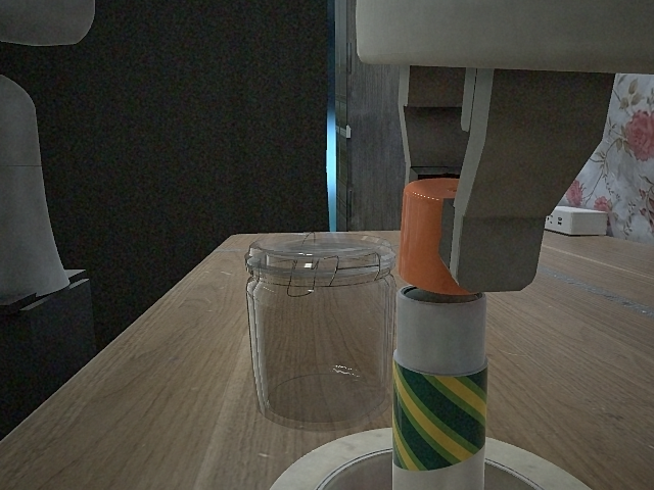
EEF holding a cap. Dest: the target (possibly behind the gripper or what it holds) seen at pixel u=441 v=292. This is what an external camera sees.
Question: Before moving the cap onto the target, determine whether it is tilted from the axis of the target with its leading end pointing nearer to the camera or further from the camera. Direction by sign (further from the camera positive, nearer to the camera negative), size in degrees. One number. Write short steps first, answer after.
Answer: If it were straight, the cap would be seen about 78° from end-on
It's seen about 67° from end-on
Its top leans 78 - 67 = 11° nearer to the camera, so its leading end points further from the camera
So: 11
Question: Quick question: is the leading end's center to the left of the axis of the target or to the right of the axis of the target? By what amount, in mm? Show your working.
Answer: Leading end at (446, 273), target at (441, 292)
Gap along the axis ≈ 5.2 mm
Pushed straight on, it lands at (445, 291)
Its miss has a component of 4.7 px to the right
Scale that way ≈ 3.68 px/mm
Offset = 4.7 / 3.68 = 1.3 mm
So: 1.3 mm right
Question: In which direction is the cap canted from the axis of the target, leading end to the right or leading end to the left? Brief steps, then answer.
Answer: Leading end at (446, 273)
20 mm back along its center line: (453, 204)
If it were straight, that would be at (447, 201)
The difference has a component of 5.5 px to the right
At about 3.85 px/mm, that's 5.5 / 3.85 = 1.4 mm
Its top leans asin(1.4 / 20) = 4° that way, so its leading end points to the left
So: Left
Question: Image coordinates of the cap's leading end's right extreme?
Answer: (496, 278)
